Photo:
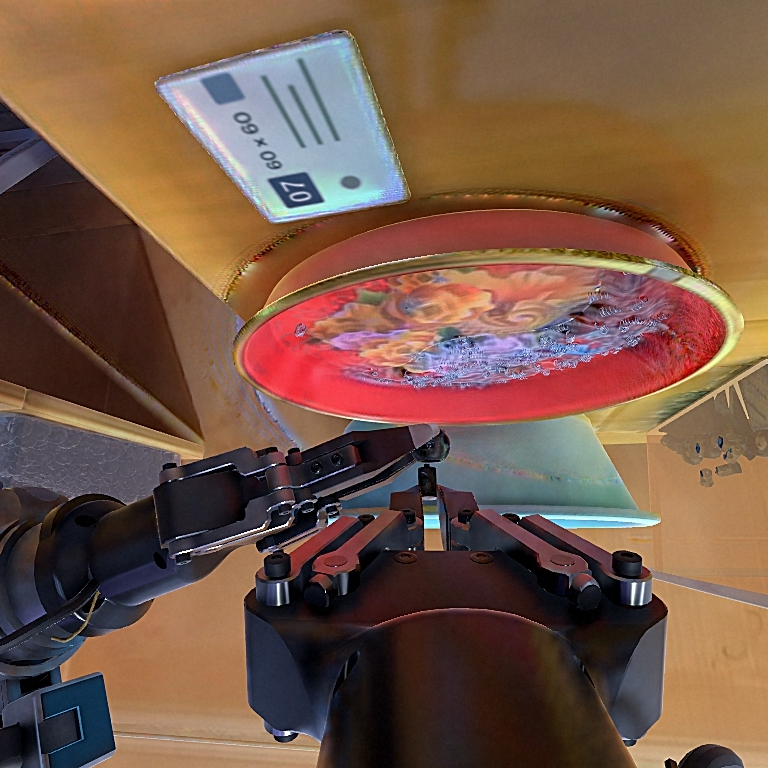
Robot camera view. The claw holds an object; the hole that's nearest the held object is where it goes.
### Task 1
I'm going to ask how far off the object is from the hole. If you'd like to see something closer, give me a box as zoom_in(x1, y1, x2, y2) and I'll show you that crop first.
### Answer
zoom_in(370, 430, 470, 530)
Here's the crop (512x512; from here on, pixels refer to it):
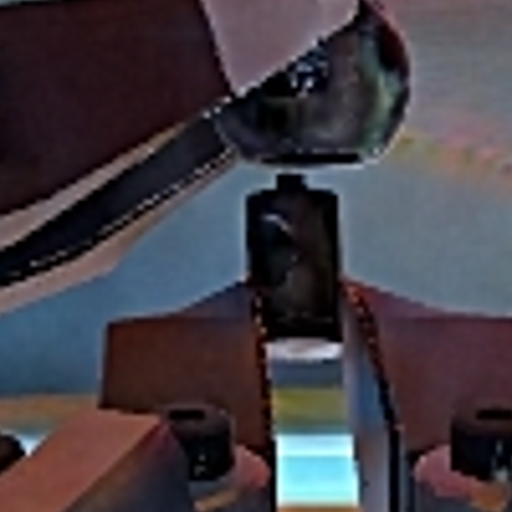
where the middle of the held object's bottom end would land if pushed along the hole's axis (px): (290, 163)
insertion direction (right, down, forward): [0.00, -0.96, 0.29]
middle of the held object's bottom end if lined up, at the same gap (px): (310, 171)
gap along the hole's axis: 1.0 mm
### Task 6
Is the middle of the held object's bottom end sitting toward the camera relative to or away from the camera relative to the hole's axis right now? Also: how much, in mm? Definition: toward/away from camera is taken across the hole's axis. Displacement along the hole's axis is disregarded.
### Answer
Unclear from this view: probably between 0.0 mm and 14.0 mm away. I'd look again from closer, or from another side.
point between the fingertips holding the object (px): (294, 296)
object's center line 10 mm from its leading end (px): (295, 288)
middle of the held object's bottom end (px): (290, 175)
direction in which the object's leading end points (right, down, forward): [0.00, -0.92, 0.40]
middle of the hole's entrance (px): (310, 159)
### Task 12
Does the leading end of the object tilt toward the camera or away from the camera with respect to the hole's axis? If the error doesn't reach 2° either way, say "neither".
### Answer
away
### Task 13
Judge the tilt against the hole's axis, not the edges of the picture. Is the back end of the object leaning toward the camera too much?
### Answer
Yes
